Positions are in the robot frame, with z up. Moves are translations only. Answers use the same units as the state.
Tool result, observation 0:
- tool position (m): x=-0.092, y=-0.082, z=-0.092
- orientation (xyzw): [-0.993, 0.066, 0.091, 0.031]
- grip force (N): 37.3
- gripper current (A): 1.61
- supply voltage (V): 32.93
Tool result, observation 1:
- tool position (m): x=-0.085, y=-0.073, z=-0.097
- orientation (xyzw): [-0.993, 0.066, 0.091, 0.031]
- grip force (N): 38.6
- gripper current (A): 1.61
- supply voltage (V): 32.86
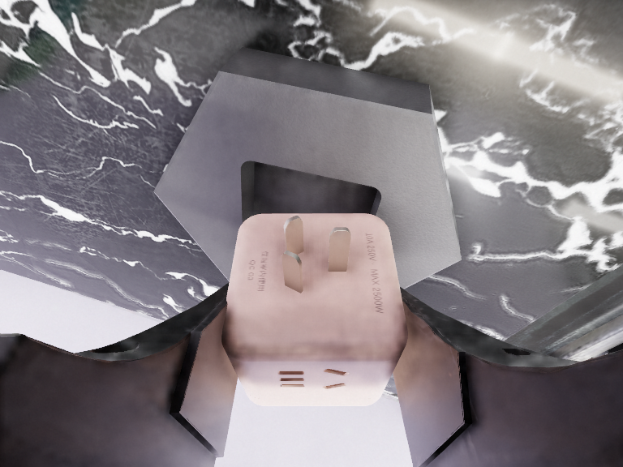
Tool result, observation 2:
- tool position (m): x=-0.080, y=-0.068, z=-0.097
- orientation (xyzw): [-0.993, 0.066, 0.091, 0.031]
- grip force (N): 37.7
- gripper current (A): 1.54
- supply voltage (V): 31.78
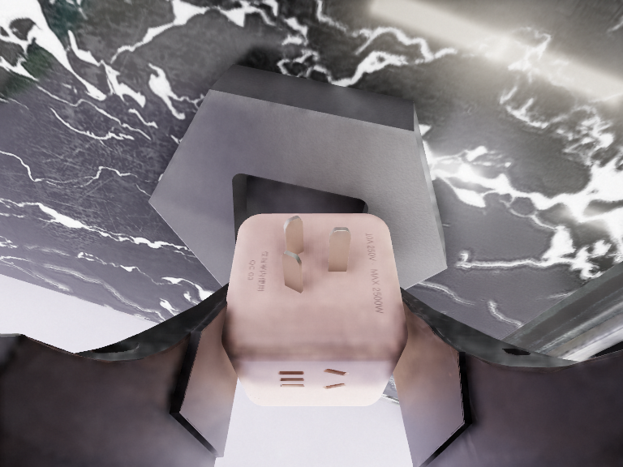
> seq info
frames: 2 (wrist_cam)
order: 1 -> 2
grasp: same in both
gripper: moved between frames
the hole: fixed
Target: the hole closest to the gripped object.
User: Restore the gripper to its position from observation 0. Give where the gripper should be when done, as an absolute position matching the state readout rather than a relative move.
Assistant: x=-0.092, y=-0.082, z=-0.092
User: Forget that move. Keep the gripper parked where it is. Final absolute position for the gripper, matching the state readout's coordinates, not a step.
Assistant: x=-0.080, y=-0.068, z=-0.097
